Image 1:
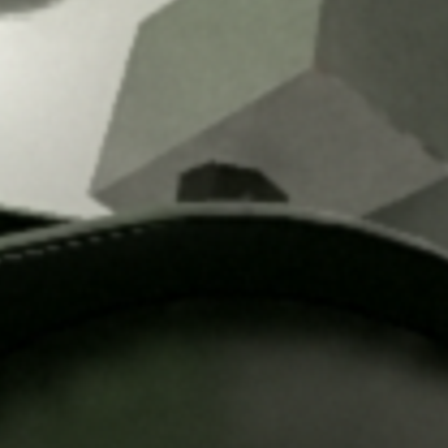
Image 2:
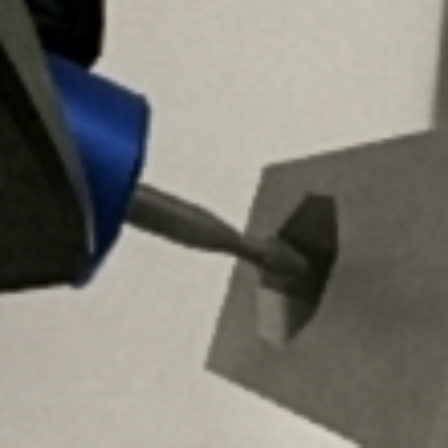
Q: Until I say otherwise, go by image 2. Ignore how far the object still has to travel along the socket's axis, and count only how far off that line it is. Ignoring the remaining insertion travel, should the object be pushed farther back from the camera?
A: Yes.
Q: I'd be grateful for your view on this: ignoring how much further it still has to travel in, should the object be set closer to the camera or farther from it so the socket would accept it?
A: farther
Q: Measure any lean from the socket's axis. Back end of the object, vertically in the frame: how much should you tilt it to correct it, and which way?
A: 2.0°, down
